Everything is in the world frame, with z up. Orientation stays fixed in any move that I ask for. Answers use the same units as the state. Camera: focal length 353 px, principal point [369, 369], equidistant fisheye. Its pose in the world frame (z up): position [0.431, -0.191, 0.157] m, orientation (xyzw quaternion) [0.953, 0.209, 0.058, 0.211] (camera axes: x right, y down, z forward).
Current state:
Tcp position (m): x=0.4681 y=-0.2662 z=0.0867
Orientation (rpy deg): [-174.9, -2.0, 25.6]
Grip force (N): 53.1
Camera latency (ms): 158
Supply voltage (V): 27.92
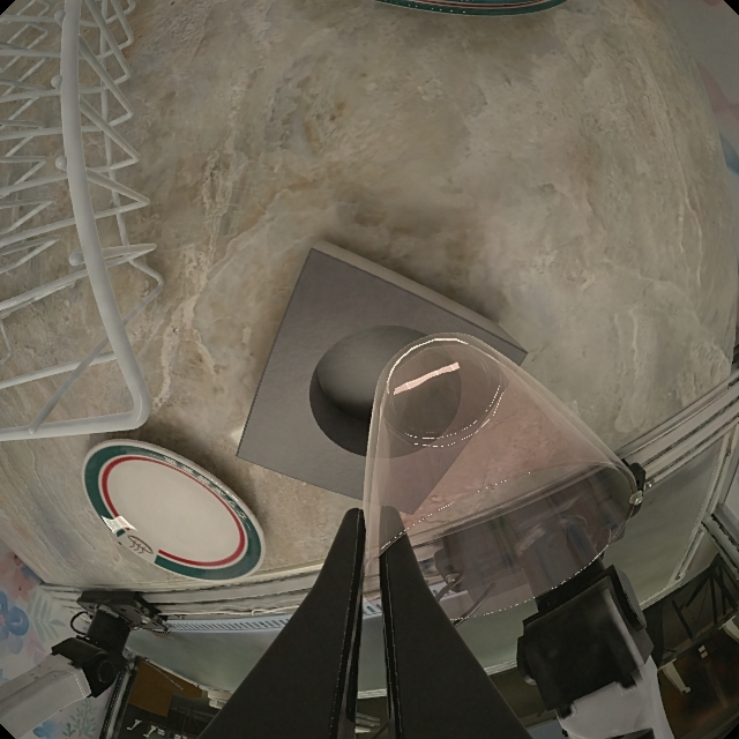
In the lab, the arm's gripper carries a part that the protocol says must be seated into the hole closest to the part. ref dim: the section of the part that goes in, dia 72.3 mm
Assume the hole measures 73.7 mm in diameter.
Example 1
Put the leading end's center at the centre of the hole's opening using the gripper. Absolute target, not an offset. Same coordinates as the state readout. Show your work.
Now at x=0.4681 y=-0.2662 z=0.0867
Move by x=-0.0202 y=-0.0162 z=-0.0045
x: 0.4681 - 0.0202 = 0.4479
y: -0.2662 - 0.0162 = -0.2824
z: 0.0867 - 0.0045 = 0.0822
So: x=0.4479 y=-0.2824 z=0.0822

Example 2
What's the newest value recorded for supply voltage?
27.92 V
